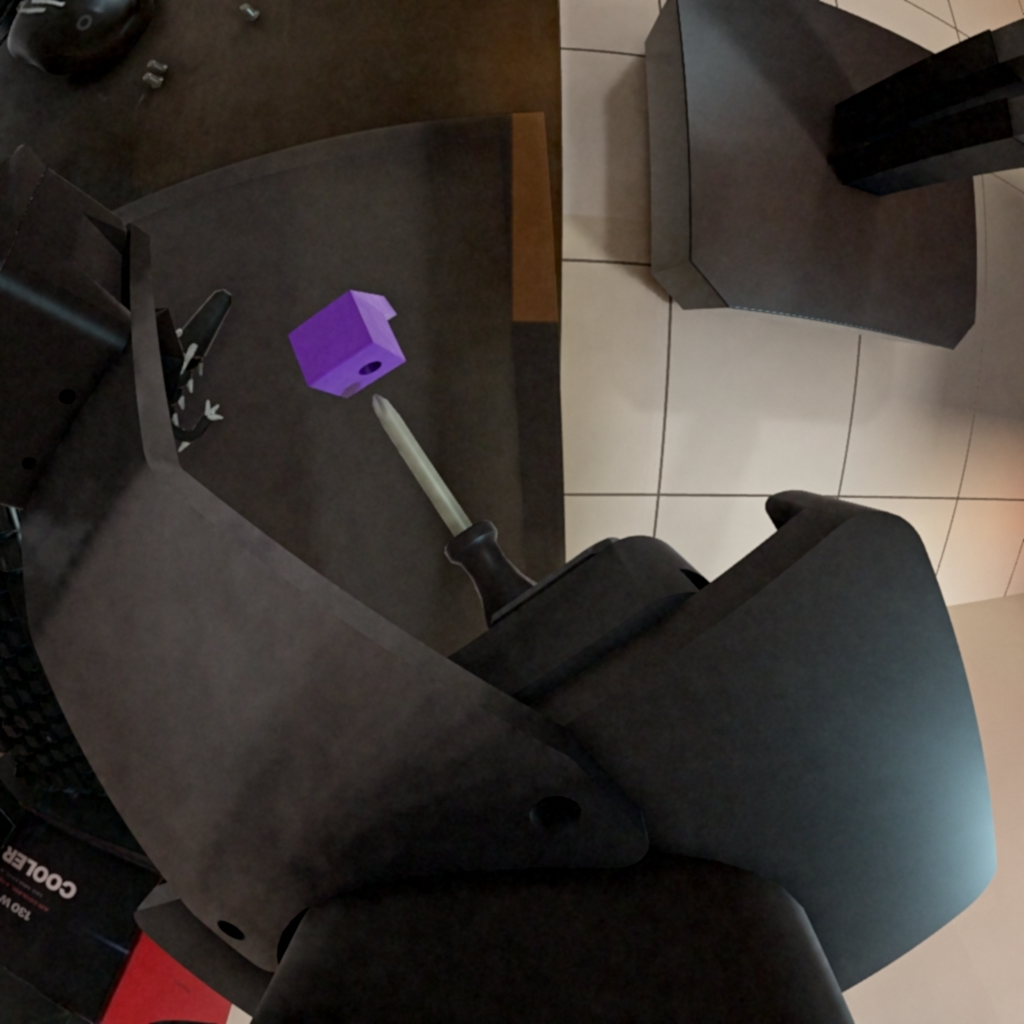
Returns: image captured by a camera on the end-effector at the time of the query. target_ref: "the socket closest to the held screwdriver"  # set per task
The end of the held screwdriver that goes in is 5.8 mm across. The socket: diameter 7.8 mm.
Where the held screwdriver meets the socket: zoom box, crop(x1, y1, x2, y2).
crop(300, 340, 460, 500)
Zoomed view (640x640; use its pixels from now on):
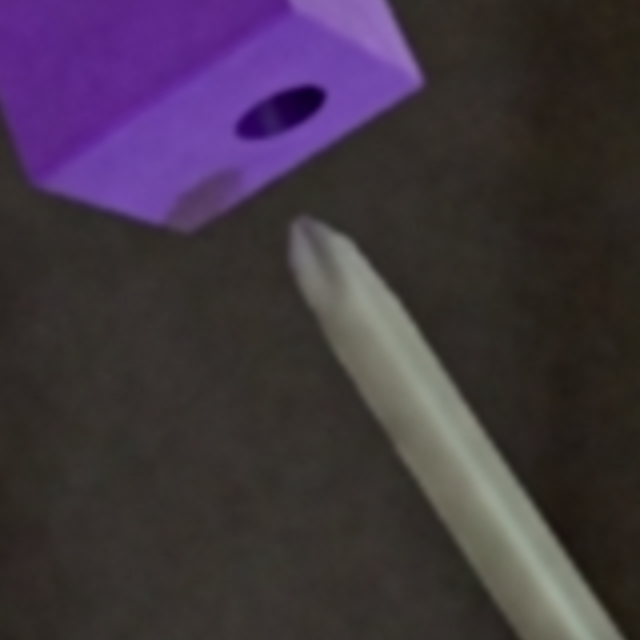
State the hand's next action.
Swing the held screwdriver's tail end 7° left and 10° farther from the camera, pivoting on its leading end. Move the held screwdriver 2 mm right and 1 mm closer to the camera. Then slide it straight in.
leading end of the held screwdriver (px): (299, 222)
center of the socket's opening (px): (280, 113)
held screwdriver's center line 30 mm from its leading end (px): (497, 527)
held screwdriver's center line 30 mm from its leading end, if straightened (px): (459, 570)
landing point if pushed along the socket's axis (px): (258, 129)
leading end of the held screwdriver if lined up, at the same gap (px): (322, 207)
